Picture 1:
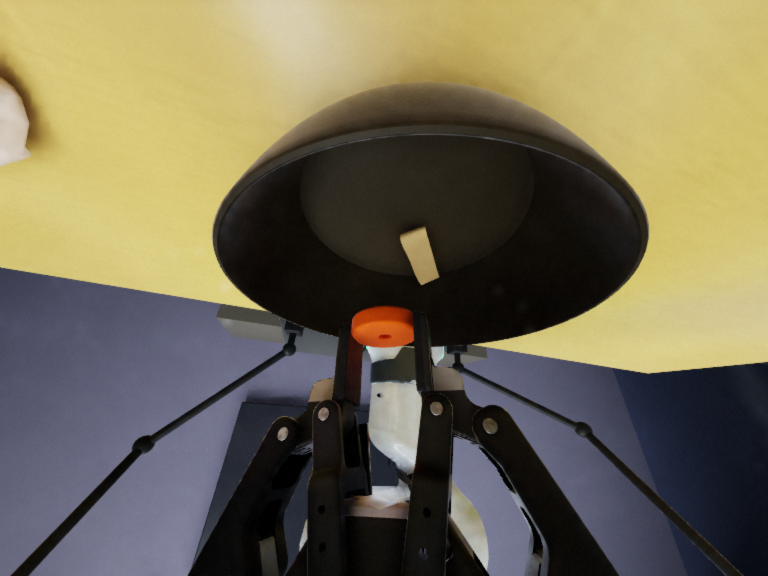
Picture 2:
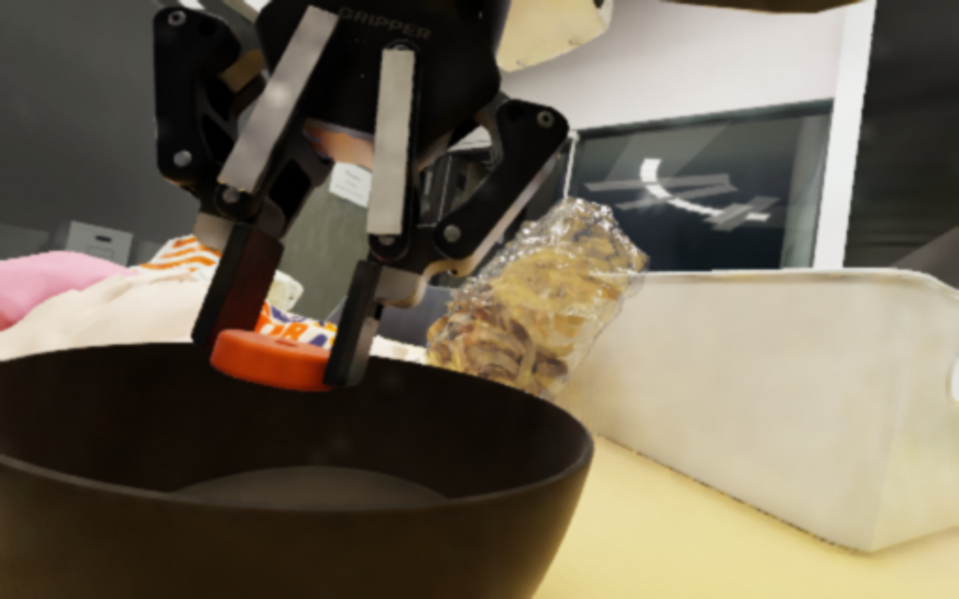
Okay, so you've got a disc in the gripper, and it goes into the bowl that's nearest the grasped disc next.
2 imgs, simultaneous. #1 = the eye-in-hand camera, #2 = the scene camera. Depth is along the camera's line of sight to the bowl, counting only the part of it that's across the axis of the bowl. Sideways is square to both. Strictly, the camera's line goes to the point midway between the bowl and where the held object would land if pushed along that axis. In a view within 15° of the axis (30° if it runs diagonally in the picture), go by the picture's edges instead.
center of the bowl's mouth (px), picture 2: [342, 384]
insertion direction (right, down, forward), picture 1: [0.06, -0.89, 0.46]
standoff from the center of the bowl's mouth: 2.5 mm
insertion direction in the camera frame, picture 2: [-0.16, 0.99, -0.04]
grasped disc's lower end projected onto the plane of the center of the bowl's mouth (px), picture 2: [275, 383]
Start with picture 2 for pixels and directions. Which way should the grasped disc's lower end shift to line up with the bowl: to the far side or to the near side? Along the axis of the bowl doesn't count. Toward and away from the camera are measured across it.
far side
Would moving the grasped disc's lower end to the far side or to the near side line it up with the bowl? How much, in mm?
7.8 mm to the far side
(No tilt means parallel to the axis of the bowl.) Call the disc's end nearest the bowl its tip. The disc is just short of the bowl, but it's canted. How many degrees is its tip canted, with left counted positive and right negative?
+7°
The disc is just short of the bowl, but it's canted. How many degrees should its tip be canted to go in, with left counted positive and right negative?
-7°
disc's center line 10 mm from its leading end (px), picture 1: [385, 337]
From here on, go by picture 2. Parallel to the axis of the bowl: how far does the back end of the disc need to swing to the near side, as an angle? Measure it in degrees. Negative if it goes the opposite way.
2
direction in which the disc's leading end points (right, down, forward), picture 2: [-0.26, 0.96, -0.11]
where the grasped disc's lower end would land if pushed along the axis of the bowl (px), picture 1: [385, 315]
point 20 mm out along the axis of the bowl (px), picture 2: [352, 326]
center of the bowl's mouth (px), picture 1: [409, 304]
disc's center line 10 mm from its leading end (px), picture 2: [287, 344]
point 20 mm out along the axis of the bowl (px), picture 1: [408, 344]
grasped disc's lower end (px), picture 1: [384, 320]
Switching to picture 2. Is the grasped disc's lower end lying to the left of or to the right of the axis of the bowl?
left
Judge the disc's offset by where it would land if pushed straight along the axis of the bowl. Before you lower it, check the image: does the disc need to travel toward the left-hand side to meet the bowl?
No
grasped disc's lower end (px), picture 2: [277, 375]
